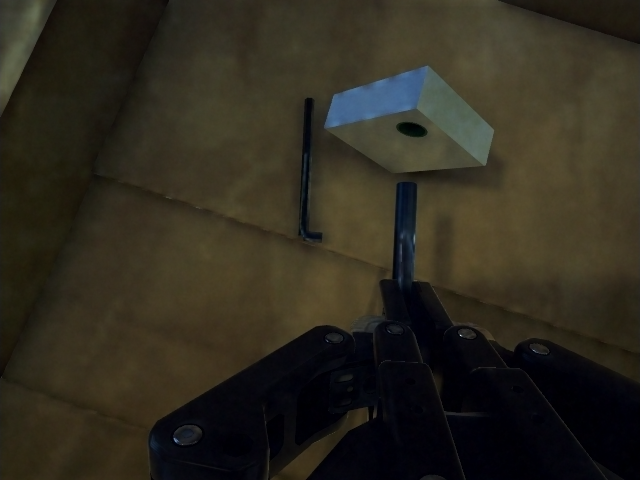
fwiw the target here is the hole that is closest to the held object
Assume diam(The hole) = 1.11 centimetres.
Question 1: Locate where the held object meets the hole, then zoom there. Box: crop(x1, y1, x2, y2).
crop(300, 110, 500, 310)
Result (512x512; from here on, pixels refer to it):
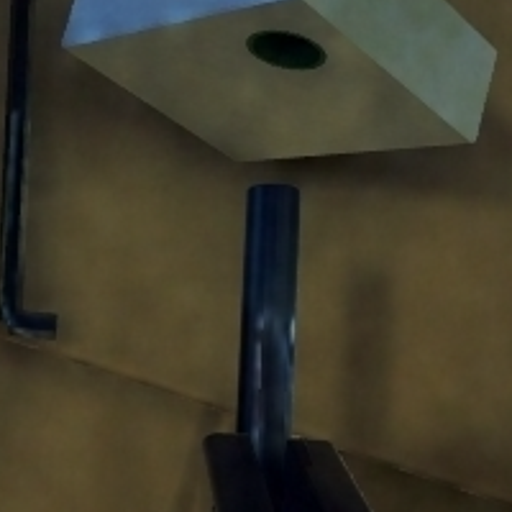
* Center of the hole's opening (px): [286, 50]
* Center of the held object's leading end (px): [273, 189]
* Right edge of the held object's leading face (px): [301, 190]
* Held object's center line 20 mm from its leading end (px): [268, 316]
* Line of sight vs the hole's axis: 64°
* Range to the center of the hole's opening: 18.7 cm
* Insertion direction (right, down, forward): [0.28, -0.95, 0.16]
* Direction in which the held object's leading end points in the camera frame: [0.06, -0.99, 0.10]
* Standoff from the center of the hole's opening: 23.1 mm
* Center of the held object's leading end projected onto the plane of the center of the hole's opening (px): [309, 55]
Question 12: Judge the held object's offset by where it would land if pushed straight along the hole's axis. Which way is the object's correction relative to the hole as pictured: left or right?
Left
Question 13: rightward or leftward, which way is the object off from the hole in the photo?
rightward
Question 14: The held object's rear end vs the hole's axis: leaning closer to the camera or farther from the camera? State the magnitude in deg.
5° farther
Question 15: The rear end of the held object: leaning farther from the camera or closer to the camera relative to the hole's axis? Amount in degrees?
5° farther
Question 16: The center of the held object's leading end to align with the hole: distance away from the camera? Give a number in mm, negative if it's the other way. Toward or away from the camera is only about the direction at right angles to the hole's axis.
+0.4
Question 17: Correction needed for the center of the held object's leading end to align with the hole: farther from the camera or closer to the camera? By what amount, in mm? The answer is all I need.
0.4 mm farther
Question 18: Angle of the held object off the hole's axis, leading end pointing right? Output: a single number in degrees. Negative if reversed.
-12
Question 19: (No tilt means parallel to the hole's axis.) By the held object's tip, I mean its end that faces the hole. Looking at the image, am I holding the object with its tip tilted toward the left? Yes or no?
Yes
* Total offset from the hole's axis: 3.8 mm
